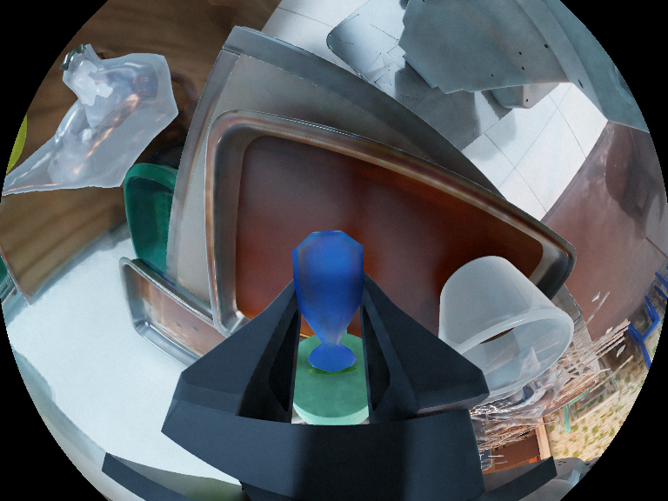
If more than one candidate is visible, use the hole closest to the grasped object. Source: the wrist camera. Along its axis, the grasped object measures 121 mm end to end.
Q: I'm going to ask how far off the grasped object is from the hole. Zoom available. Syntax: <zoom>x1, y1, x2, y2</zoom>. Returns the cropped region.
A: <zoom>240, 190, 450, 400</zoom>
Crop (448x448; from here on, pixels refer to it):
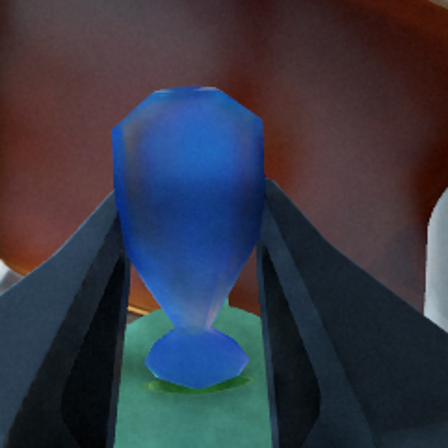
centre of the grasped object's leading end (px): (198, 384)
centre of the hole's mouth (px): (197, 384)
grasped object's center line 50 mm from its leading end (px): (195, 316)
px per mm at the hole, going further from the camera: 2.3
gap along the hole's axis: 6.7 mm
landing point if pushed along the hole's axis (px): (198, 393)
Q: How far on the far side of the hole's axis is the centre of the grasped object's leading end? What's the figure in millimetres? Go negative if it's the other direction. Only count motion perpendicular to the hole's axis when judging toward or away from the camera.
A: -3.8
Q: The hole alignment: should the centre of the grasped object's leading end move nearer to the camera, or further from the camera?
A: further
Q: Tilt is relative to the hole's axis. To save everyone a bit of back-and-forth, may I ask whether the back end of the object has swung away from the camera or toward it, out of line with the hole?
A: Toward
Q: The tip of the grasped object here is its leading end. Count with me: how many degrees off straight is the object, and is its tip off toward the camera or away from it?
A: 6 degrees, away from the camera.
